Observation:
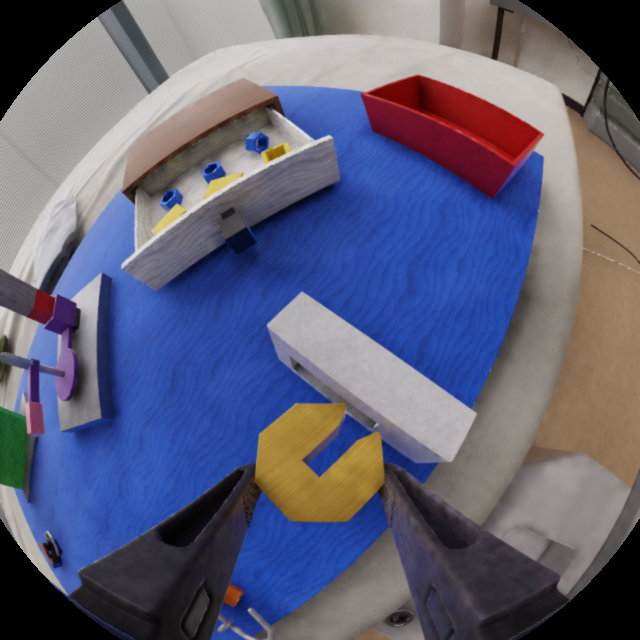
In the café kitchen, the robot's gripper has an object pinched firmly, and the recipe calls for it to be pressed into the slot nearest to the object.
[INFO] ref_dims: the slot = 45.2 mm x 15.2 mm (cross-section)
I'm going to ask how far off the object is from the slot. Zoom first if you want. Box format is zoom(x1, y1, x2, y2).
zoom(250, 240, 580, 570)
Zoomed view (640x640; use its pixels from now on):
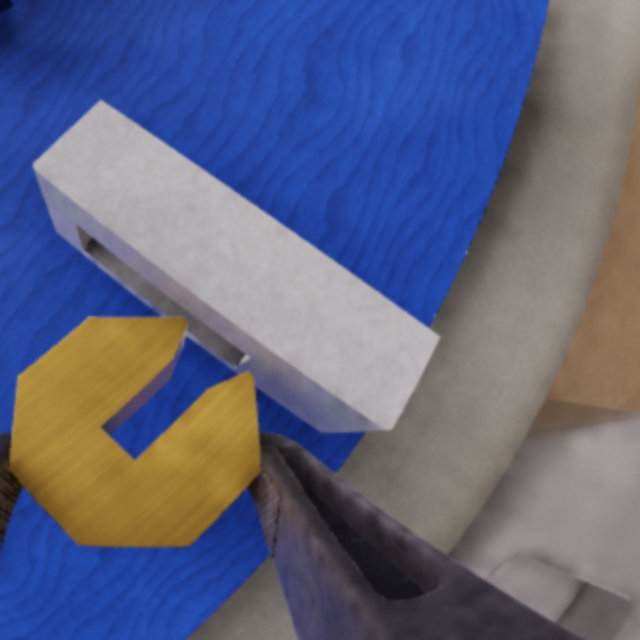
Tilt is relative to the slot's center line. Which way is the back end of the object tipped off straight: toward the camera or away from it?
The back end is tipped toward the camera.
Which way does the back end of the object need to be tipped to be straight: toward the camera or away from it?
The back end needs to be tipped away from the camera.
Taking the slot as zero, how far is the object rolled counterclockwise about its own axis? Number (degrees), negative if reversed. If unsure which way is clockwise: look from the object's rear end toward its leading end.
+8
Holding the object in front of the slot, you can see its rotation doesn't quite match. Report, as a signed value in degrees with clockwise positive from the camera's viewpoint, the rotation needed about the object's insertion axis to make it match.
+8 degrees
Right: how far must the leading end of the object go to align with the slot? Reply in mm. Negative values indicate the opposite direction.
-17
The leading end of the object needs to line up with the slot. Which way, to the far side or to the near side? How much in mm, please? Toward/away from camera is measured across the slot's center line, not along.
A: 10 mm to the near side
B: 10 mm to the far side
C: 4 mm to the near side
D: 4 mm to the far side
D
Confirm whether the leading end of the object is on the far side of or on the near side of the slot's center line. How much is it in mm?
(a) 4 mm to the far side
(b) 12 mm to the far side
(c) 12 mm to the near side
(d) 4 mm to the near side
d
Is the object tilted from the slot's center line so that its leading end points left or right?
Right
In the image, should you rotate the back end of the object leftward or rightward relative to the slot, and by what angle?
Rightward, 6°
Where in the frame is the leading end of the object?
(213, 357)
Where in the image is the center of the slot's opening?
(158, 299)
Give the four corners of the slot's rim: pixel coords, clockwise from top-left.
(75, 223), (250, 357), (235, 367), (82, 248)
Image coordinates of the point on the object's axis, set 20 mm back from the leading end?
(143, 426)
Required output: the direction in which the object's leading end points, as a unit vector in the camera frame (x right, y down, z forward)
[0.71, -0.54, 0.46]
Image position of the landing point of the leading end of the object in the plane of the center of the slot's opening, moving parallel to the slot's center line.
(223, 344)
